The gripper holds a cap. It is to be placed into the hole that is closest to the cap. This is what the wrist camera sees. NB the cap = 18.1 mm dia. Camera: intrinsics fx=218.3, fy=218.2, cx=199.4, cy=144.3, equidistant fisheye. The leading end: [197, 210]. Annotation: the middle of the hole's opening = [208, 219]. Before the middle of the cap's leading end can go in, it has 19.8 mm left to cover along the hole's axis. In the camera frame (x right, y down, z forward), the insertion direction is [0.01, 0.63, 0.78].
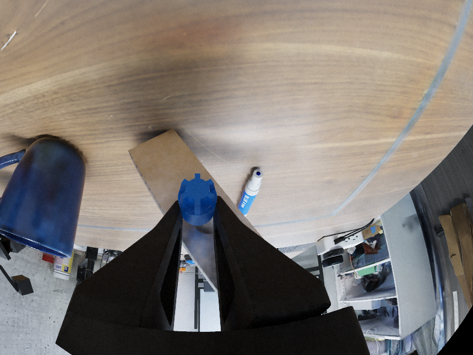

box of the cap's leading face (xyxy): [181, 195, 214, 225]
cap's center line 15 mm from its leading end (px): [197, 200]
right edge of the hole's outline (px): [223, 219]
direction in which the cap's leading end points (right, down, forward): [-0.01, 0.59, 0.81]
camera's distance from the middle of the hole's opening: 13.9 cm
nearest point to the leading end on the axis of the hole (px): [209, 207]
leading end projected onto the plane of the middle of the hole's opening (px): [198, 221]

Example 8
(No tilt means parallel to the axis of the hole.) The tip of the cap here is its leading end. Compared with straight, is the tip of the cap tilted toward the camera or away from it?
The tip is tilted 3° away from the camera.

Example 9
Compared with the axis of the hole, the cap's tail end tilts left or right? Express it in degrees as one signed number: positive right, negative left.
+1
